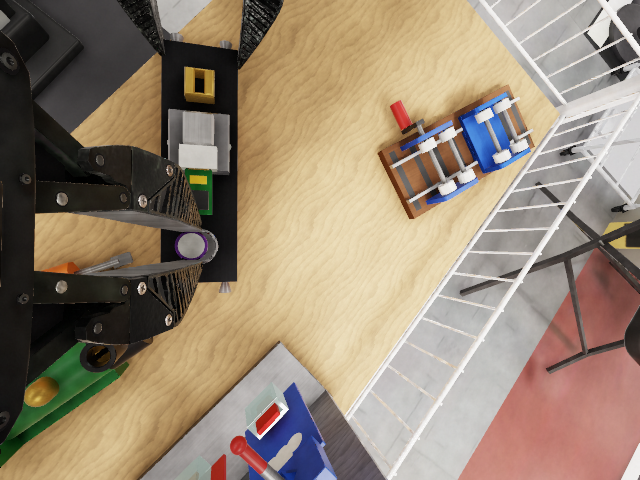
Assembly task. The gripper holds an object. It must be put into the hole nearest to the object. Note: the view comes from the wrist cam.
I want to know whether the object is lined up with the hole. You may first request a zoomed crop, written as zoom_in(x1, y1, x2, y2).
zoom_in(140, 180, 240, 280)
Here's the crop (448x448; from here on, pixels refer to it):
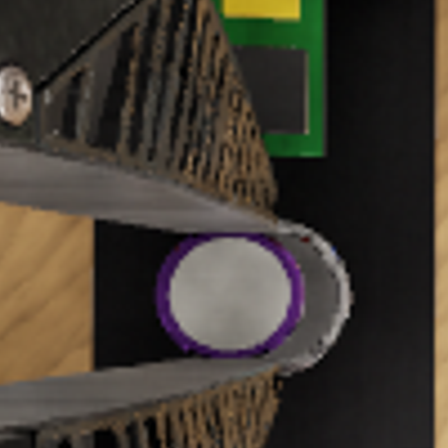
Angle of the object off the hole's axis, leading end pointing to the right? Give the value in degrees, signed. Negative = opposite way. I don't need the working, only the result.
-2
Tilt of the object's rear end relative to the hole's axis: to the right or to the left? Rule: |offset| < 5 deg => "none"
none
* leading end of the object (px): [235, 294]
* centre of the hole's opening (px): [265, 297]
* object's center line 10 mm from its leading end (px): [230, 294]
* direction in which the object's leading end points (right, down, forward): [-0.30, 0.03, 0.95]
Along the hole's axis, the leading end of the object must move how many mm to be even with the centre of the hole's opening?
Hard to tell when looking along the axis: probably 1 to 26 mm. A look from the side would help.
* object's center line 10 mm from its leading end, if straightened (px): [227, 296]
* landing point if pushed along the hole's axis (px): [242, 293]
